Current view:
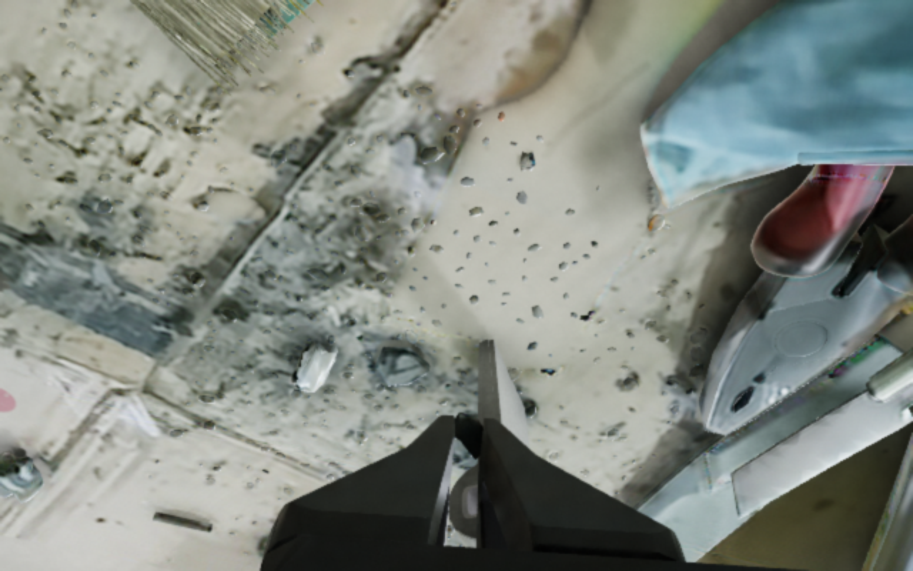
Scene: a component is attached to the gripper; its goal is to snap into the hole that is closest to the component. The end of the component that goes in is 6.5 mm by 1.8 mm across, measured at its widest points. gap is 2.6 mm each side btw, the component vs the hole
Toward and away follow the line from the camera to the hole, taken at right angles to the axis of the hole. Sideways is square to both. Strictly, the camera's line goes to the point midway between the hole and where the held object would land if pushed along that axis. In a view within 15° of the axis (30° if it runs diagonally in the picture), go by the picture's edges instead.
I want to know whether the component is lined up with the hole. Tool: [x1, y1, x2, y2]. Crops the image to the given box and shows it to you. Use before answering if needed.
[430, 380, 600, 550]
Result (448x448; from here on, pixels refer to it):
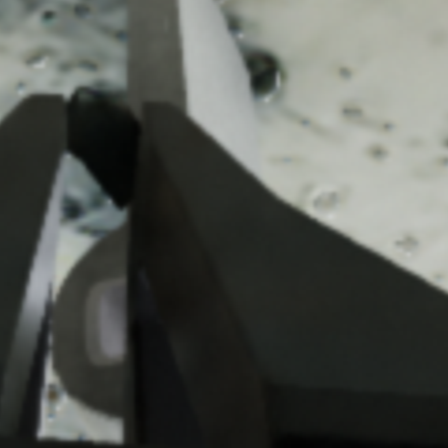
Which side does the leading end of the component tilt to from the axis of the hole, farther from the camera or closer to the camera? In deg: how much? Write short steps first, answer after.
If it were straight, the component would be seen about 41° from end-on
It's seen about 50° from end-on
Its back end leans 50 - 41 = 9° farther from the camera, so its leading end points closer to the camera
Answer: closer, 9°
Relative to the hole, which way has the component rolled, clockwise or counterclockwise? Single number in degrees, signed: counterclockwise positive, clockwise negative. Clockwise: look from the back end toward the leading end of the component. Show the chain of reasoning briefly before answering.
Across its leading end, its midline runs from (115, 206) to (147, 198)
Matched to the hole, that would run from (115, 206) to (147, 198)
So it's rolled about 0°
Answer: 0
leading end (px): (131, 202)
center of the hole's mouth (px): (164, 310)
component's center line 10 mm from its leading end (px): (87, 114)
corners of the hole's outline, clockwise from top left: (98, 289), (227, 261), (232, 331), (99, 358)
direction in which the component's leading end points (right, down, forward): [0.36, 0.79, 0.49]
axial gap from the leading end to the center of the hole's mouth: 13.8 mm
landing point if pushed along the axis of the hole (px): (182, 300)
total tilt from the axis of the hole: 9°
